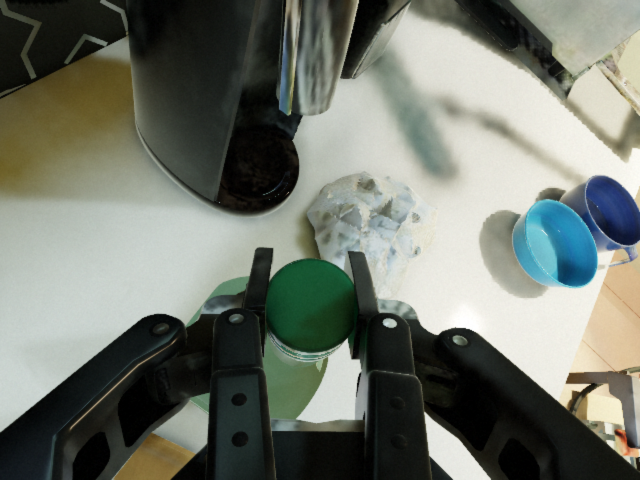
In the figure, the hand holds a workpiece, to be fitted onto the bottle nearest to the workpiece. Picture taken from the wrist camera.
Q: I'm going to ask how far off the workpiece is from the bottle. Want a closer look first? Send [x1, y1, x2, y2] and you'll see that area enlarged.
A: [210, 260, 370, 420]
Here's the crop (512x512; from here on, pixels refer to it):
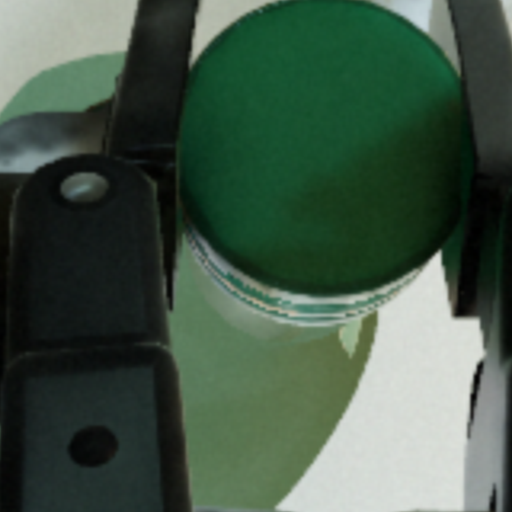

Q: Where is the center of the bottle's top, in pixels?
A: [289, 231]

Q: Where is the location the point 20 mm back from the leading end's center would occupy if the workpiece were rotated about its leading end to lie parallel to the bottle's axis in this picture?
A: [374, 158]

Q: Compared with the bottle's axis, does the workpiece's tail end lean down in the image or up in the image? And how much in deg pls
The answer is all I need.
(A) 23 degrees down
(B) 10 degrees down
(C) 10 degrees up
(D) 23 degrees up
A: C

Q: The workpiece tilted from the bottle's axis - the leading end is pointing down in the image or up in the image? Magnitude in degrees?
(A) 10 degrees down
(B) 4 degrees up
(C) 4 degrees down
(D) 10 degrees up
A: A

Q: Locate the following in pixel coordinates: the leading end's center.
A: [312, 188]

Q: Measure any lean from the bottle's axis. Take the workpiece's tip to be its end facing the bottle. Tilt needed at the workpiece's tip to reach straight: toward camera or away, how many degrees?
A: Toward, 12°

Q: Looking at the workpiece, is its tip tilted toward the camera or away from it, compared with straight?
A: away

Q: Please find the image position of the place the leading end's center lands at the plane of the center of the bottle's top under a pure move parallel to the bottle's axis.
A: [301, 194]

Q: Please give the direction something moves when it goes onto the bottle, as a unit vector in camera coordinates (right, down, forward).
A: [-0.34, 0.33, 0.88]

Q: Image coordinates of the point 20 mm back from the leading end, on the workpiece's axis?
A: [324, 144]

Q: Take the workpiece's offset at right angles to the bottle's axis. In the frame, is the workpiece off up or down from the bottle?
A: up

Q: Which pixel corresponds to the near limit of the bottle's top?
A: [191, 276]

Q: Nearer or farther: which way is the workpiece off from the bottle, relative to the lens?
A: Farther

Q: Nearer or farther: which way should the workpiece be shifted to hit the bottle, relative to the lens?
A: Nearer

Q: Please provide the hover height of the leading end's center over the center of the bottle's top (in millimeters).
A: 4.4 mm

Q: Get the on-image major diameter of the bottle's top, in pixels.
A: 219 px

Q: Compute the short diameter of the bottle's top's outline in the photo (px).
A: 203 px
